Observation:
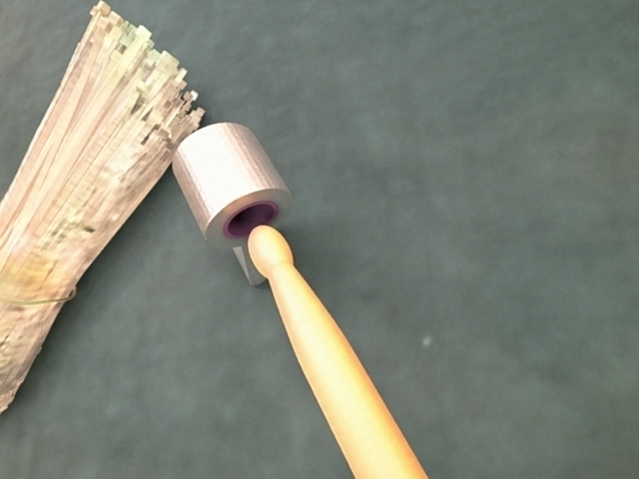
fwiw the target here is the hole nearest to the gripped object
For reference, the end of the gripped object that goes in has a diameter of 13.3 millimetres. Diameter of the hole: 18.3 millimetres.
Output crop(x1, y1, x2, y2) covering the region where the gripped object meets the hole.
crop(180, 170, 350, 340)
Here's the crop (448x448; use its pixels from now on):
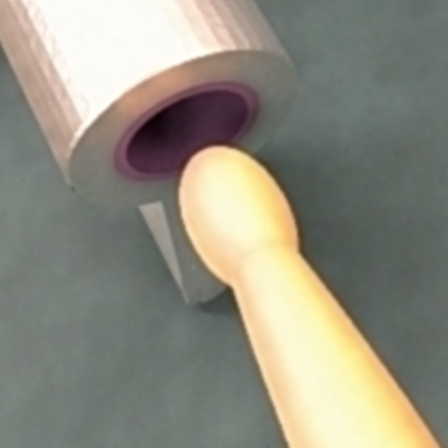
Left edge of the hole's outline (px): (128, 165)
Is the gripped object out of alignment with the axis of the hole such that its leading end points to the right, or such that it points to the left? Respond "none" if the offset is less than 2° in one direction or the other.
none
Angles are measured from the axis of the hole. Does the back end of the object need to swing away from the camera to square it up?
Yes
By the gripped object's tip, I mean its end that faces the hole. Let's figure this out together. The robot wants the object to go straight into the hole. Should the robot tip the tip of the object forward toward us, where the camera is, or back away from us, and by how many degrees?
Forward toward us, 9 degrees.
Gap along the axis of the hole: 4.3 mm
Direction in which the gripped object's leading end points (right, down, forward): [-0.47, -0.73, 0.50]
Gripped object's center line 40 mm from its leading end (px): (337, 403)
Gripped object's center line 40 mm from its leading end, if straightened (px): (346, 414)
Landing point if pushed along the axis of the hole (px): (191, 133)
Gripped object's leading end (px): (205, 157)
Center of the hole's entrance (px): (188, 133)
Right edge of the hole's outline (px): (247, 102)
